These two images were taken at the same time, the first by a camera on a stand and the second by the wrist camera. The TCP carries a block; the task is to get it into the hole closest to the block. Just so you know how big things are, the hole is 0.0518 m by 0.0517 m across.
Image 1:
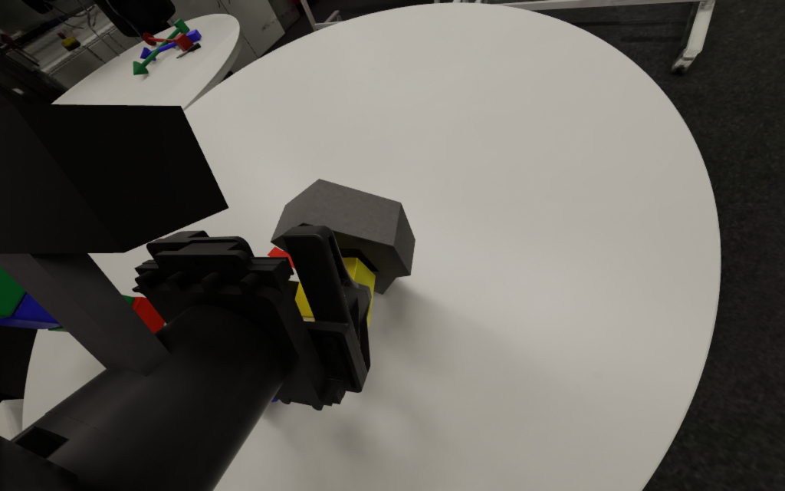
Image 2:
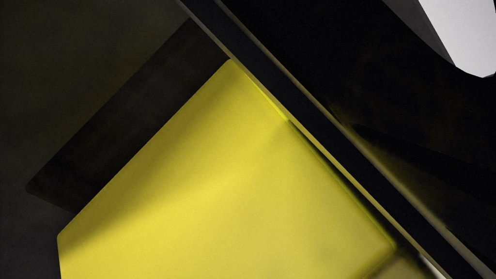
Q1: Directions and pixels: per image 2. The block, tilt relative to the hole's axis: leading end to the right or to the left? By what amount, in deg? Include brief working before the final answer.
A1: Leading end at (219, 199)
20 mm back along its center line: (255, 265)
If it were straight, that would be at (248, 269)
The difference has a component of 7.2 px to the right
At about 5.29 px/mm, that's 7.2 / 5.29 = 1.4 mm
Its tail end leans asin(1.4 / 20) = 4° that way, so its leading end points to the left
Answer: left, 4°

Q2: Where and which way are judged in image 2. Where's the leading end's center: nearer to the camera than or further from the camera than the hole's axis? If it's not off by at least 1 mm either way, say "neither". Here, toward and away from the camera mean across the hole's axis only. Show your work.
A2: Image 2: leading end at (219, 199), hole at (204, 162)
Image 1: leading end at (342, 266), hole at (343, 260)
Let g be the gap along the axis, d the offset away from image 2's camera, and s the offset to the right in image 2
s ≈ 0.0 mm
In image 2 it looks 8.8 mm out along the axis: 0.66 g + 0.75 d = 8.8
In image 1 it looks 6.3 mm out along the axis: 0.95 g + 0.31 d - 0.03 s = 6.3
Solving: g = 3.9 mm, d = 8.3 mm
Answer: further

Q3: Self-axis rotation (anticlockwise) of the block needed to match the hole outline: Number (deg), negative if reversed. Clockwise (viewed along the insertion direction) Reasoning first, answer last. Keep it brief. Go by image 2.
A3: Across its leading end, its midline runs from (143, 271) to (300, 121)
Matched to the hole, that would run from (144, 272) to (299, 120)
So it's rolled about 1° clockwise
Answer: 1

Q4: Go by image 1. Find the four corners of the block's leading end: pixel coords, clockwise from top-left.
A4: (304, 257), (357, 256), (376, 275), (331, 274)

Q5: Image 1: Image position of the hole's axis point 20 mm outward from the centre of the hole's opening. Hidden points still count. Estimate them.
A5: (338, 281)

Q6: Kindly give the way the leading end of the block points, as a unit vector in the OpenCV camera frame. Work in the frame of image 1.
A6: [0.09, -0.91, 0.41]

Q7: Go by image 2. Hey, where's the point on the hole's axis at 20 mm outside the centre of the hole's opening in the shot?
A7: (231, 228)

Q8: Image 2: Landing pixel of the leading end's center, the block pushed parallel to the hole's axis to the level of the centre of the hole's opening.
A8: (214, 187)

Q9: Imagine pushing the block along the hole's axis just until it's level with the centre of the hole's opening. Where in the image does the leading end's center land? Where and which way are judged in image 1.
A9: (343, 263)
